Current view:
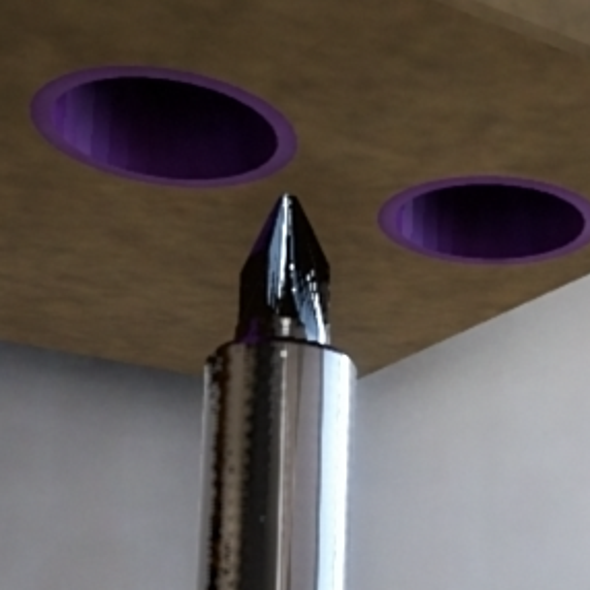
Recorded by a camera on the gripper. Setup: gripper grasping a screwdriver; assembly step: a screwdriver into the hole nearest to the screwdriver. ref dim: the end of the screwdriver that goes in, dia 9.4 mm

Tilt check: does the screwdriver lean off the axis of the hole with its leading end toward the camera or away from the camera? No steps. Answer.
Away

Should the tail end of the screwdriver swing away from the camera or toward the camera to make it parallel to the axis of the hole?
Away

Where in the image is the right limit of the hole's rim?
(278, 145)

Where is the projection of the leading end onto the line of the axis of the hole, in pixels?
(161, 209)

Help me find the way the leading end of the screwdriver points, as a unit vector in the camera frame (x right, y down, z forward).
[0.01, -0.98, 0.18]

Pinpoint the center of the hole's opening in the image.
(166, 132)

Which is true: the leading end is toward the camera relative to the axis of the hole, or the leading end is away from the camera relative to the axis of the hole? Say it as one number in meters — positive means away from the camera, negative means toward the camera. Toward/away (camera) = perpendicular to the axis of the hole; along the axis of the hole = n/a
-0.004

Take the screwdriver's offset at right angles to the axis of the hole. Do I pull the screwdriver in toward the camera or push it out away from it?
Push it out away from the camera, 4 mm.

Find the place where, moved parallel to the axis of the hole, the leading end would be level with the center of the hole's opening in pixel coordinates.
(291, 118)

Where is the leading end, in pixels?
(287, 196)

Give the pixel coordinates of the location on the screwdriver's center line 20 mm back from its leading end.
(276, 497)

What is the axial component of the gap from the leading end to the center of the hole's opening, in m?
0.005 m

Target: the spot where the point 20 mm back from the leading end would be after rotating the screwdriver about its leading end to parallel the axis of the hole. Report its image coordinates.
(273, 501)

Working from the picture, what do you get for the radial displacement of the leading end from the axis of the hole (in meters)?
0.009 m

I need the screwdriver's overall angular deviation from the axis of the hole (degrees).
3 deg
